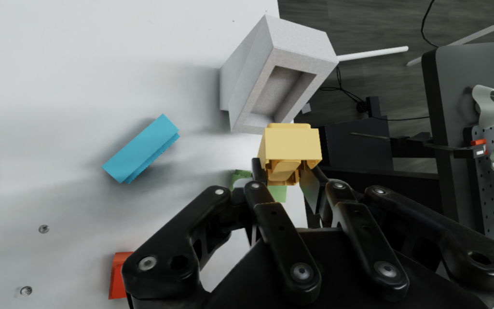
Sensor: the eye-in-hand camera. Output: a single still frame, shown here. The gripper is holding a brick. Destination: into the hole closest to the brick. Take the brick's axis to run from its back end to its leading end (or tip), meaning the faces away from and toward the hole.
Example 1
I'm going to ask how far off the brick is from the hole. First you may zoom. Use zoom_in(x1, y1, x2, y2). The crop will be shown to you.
zoom_in(200, 0, 410, 210)
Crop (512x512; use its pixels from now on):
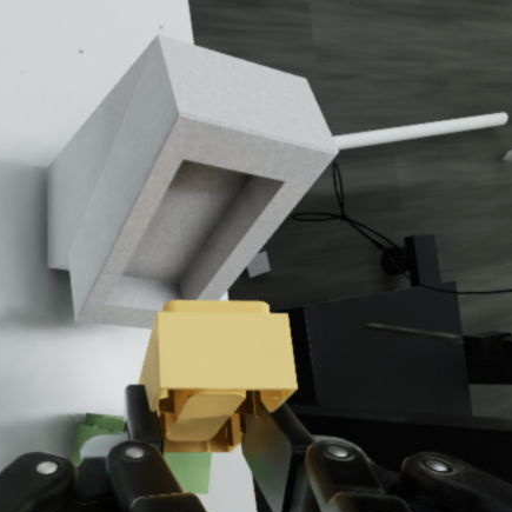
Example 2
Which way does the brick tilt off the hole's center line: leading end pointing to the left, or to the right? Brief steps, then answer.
Leading end at (196, 347)
20 mm back along its center line: (201, 413)
If it were straight, that would be at (210, 409)
The difference has a component of 10.3 px to the left
At about 3.64 px/mm, that's 10.3 / 3.64 = 2.8 mm
Its back end leans asin(2.8 / 20) = 8° that way, so its leading end points to the right
=> right
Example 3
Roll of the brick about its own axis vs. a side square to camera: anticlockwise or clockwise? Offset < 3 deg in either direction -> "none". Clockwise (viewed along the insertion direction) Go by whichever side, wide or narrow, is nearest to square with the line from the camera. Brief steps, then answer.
Across its leading end, its midline runs from (151, 347) to (241, 348)
Square to the camera, that would run from (151, 350) to (243, 344)
So it's rolled about 12° clockwise
=> clockwise
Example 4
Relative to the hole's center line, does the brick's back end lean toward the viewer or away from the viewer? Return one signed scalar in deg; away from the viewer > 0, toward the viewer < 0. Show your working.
Leading end at (196, 347)
20 mm back along its center line: (201, 413)
If it were straight, that would be at (210, 409)
The difference has a component of 3.3 px away from the viewer
At about 1.46 px/mm, that's 3.3 / 1.46 = 2.3 mm
Its back end leans asin(2.3 / 20) = 7° that way, so its leading end points toward the viewer
=> 7
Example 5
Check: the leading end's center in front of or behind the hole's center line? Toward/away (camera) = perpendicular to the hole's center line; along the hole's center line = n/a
behind
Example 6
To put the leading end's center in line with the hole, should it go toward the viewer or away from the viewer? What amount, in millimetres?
2.2 mm toward
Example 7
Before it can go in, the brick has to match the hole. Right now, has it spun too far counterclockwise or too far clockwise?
counterclockwise
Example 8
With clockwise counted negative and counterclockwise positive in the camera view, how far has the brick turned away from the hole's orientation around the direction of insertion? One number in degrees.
+17°
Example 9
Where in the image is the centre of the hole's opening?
(184, 249)
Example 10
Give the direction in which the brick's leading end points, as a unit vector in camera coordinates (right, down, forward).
[-0.01, -0.94, 0.35]
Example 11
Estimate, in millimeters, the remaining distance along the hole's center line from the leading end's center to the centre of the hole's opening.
34.6 mm
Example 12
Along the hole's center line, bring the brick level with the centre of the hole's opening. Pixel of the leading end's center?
(176, 256)
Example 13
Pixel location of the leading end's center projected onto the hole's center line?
(206, 341)
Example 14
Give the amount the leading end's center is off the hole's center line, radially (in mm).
3.7
